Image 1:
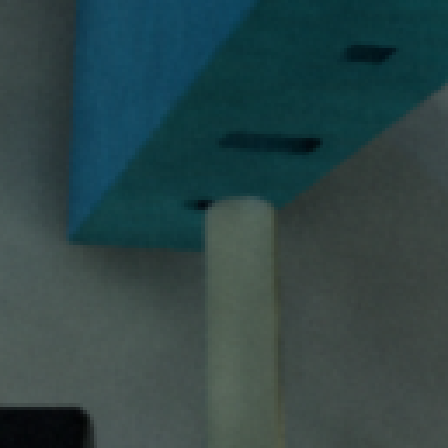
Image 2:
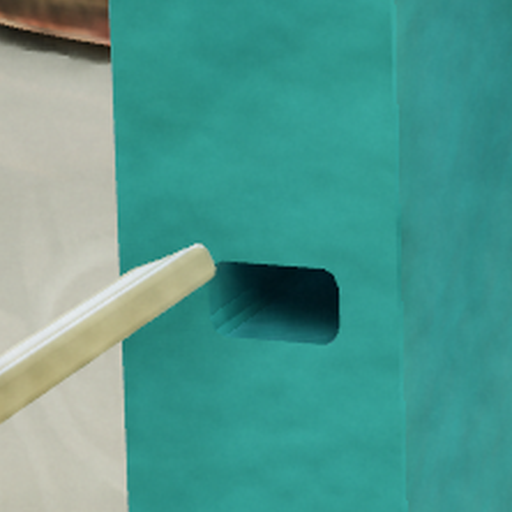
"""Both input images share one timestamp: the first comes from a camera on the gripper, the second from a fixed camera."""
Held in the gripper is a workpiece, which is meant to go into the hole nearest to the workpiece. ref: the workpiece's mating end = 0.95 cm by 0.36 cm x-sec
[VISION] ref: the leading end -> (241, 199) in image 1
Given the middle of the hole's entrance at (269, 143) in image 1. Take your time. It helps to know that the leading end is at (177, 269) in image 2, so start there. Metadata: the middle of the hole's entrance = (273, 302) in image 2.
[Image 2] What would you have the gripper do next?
Twist the workpiece 24° clockwise, as seen from its tail end. Shift the workpiece 5.8 mm right and 5.3 mm down in the image. Then push it straight in.
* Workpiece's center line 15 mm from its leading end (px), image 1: (242, 317)
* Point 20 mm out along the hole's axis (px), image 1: (272, 291)
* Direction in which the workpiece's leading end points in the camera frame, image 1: [0.01, -0.93, 0.37]
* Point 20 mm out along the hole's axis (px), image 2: (193, 360)
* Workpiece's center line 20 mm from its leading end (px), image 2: (92, 326)
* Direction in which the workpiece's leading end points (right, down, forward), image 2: [0.33, -0.24, 0.91]
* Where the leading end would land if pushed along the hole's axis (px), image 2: (216, 243)
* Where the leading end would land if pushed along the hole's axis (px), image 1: (240, 128)
